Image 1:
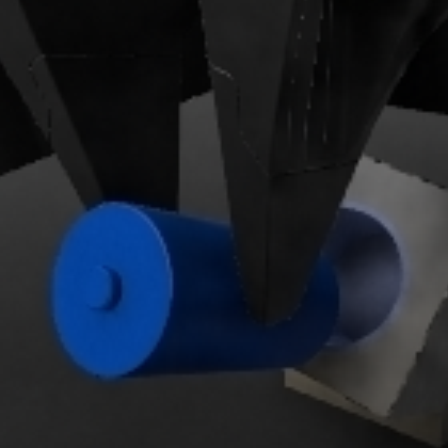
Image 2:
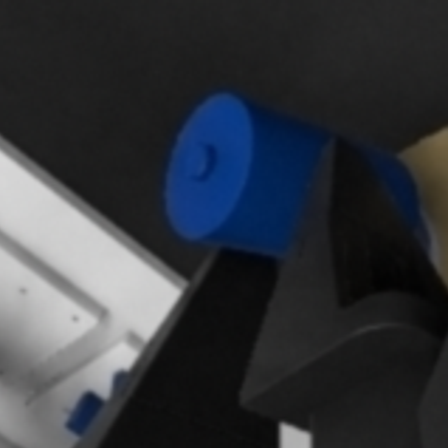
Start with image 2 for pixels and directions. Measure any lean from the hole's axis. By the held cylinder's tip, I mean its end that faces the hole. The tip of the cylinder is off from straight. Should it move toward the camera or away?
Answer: toward
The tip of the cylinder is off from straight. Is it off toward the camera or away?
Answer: away
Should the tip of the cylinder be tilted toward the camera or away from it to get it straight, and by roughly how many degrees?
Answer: Toward the camera, 5°
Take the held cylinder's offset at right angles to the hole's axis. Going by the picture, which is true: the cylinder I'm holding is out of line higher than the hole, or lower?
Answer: higher
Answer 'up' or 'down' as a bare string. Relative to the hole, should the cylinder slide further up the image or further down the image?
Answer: down
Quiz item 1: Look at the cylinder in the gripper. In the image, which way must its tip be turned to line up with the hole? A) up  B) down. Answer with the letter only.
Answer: A
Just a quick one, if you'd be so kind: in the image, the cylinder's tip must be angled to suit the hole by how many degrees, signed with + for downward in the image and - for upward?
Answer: -8°
